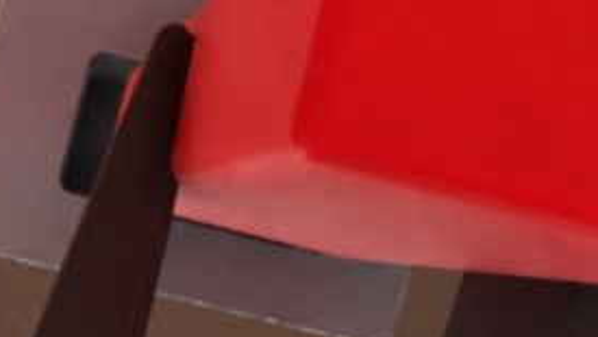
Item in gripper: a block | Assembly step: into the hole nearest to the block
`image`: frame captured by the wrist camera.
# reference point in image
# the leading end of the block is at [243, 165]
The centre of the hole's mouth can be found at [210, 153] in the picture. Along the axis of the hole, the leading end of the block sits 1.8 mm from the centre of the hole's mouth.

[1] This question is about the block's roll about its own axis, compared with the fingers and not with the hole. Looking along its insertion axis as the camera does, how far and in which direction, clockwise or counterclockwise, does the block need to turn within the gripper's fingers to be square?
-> It needs to turn 2° counterclockwise in the fingers.

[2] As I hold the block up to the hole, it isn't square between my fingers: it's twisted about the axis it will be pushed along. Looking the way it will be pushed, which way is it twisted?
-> Clockwise

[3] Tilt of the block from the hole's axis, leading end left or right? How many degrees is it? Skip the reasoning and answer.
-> left, 4°

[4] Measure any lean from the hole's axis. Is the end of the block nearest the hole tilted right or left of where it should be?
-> left

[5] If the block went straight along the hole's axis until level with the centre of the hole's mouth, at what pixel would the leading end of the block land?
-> [241, 166]

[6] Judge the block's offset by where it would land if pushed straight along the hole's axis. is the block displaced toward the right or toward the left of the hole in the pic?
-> toward the right

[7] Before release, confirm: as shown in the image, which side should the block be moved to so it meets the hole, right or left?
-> Left

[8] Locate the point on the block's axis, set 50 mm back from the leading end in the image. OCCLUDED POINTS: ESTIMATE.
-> [376, 137]

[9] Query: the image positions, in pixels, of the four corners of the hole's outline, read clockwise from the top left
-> [92, 48], [361, 119], [327, 257], [55, 189]

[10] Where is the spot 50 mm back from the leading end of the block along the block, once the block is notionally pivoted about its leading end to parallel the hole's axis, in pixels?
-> [326, 138]

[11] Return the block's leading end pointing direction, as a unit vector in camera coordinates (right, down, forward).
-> [-0.20, 0.07, 0.98]

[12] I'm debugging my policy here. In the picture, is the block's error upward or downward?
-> Downward

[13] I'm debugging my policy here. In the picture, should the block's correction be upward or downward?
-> Upward
